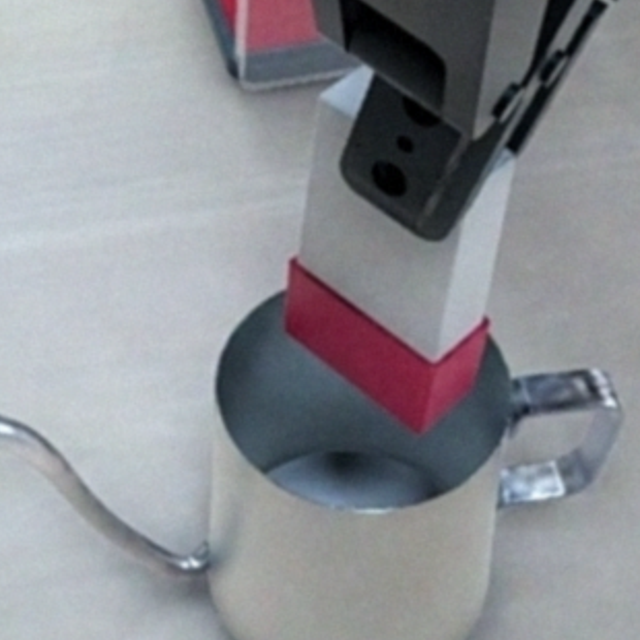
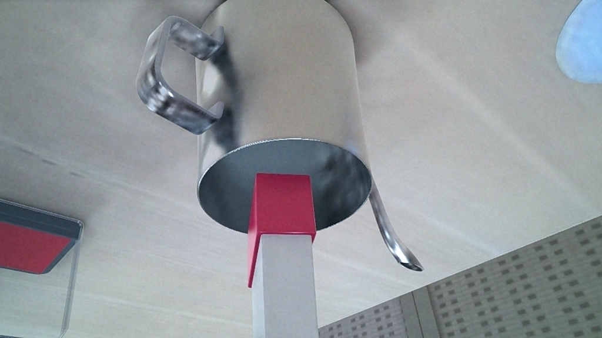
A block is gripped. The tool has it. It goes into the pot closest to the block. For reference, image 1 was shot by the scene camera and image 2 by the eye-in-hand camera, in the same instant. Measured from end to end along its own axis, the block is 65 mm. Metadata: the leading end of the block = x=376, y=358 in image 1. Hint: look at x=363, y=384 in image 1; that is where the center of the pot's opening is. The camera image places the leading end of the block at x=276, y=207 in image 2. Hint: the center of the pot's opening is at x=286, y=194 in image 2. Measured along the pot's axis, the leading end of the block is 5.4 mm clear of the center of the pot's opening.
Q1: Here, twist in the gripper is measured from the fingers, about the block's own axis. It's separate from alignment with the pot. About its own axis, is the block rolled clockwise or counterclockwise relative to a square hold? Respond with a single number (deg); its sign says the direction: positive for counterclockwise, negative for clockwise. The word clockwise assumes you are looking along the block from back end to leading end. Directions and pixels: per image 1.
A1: -9
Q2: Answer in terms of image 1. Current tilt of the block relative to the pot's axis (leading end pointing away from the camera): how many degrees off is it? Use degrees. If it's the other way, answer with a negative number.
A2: 1
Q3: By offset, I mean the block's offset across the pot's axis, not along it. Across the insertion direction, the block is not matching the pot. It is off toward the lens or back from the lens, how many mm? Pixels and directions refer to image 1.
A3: Back from the lens, 3.0 mm.
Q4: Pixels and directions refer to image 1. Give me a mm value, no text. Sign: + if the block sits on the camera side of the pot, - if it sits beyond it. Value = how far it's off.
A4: -3.0
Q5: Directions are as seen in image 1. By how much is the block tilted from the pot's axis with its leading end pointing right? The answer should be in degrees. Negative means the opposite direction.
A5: -2
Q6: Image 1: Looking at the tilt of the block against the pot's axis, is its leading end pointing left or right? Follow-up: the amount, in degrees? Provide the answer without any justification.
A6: 2° left
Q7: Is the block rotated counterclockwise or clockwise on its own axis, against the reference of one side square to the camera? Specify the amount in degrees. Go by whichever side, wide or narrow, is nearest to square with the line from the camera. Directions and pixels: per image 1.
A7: 34° clockwise
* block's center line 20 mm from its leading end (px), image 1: x=386, y=297
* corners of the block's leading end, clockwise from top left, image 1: x=281, y=330, x=337, y=286, x=473, y=387, x=418, y=437
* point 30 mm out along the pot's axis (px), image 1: x=371, y=290
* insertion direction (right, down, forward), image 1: [0.01, 0.61, 0.79]
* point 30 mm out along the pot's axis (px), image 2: x=291, y=271
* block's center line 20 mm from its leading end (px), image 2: x=278, y=257
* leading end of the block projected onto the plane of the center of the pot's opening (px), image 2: x=275, y=194
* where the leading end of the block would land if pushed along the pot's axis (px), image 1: x=374, y=374
